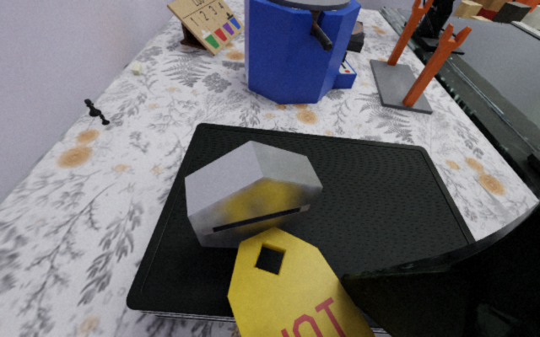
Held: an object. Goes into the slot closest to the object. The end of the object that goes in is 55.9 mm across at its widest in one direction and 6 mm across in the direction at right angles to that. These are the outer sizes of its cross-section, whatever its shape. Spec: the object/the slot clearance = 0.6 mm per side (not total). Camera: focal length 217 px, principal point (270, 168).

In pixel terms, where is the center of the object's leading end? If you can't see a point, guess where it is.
(257, 235)

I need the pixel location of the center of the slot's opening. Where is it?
(259, 219)

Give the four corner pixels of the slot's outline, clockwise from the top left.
(212, 227), (301, 206), (299, 211), (213, 232)

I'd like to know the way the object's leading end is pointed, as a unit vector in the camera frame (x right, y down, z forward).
[-0.46, -0.67, 0.58]

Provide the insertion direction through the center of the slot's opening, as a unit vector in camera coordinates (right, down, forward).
[-0.29, -0.77, 0.58]

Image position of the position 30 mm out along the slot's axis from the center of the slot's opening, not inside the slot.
(273, 268)

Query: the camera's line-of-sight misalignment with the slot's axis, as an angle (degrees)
66

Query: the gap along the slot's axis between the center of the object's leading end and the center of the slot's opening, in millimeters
3.4

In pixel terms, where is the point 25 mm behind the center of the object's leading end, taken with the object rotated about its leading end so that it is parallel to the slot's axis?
(268, 273)

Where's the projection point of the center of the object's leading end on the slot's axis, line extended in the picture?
(260, 224)

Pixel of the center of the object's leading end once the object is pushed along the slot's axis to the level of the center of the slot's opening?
(256, 231)

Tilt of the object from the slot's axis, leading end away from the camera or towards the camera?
Away

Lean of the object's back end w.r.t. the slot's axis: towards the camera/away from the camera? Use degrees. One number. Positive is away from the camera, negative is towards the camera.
-3

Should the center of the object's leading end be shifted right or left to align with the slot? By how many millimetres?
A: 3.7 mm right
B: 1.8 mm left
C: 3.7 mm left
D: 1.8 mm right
A

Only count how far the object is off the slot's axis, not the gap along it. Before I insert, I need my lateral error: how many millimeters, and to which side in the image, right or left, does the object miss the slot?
3.7 mm, left

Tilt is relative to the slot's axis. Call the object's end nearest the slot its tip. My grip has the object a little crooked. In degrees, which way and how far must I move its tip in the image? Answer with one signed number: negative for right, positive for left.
-11°

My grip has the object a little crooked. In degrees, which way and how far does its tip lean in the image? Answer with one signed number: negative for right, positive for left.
11°

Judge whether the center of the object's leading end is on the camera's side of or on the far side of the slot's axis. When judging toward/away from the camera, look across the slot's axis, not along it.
Far side
